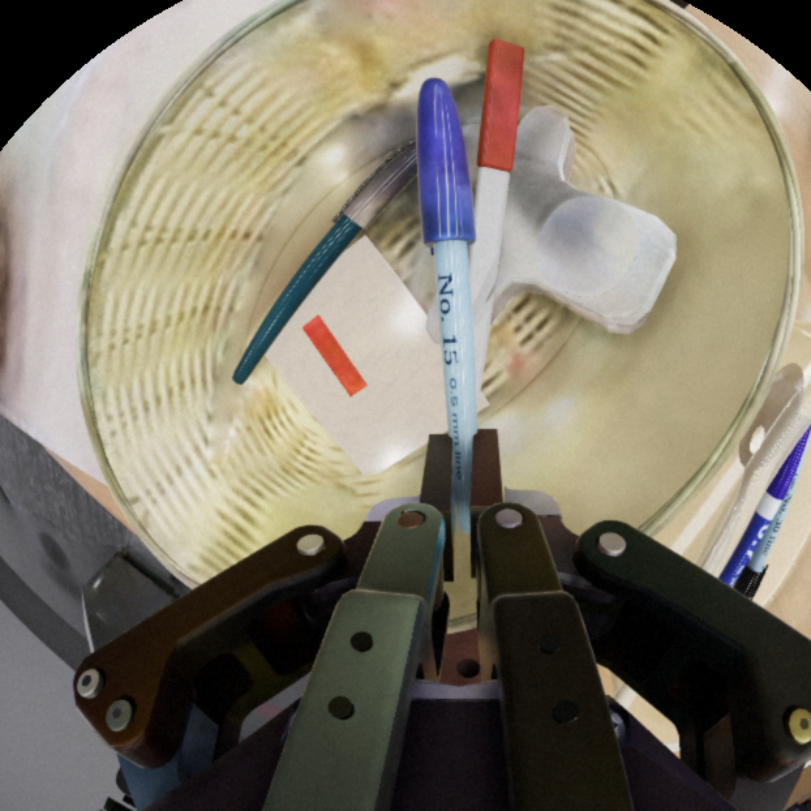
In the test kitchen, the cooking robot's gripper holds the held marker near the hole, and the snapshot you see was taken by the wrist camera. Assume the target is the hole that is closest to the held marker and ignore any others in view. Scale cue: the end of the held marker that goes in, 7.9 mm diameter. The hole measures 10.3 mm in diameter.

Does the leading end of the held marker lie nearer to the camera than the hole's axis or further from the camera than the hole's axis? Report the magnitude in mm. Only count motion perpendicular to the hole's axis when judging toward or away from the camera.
further, 4.1 mm
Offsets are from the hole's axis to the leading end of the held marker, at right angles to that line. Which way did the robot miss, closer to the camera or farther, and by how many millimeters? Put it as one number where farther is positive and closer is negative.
+4.1 mm
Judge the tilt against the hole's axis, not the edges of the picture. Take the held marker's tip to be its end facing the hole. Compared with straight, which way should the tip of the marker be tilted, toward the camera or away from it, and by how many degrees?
Away from the camera, 4°
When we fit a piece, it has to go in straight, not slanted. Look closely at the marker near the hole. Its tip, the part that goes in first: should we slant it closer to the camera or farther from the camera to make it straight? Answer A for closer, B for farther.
B
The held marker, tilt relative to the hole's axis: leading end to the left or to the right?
right
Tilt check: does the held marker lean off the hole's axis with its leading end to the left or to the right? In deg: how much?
right, 5 degrees
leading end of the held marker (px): (467, 530)
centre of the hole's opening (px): (468, 668)
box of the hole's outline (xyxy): [456, 658, 480, 677]
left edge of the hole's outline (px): (456, 667)
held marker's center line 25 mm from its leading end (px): (464, 456)
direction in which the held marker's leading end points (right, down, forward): [0.07, 0.90, 0.44]
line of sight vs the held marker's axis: 58 degrees
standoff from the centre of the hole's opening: 72.0 mm
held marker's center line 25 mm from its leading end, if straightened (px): (471, 458)
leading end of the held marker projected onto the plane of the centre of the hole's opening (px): (457, 659)
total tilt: 6 degrees
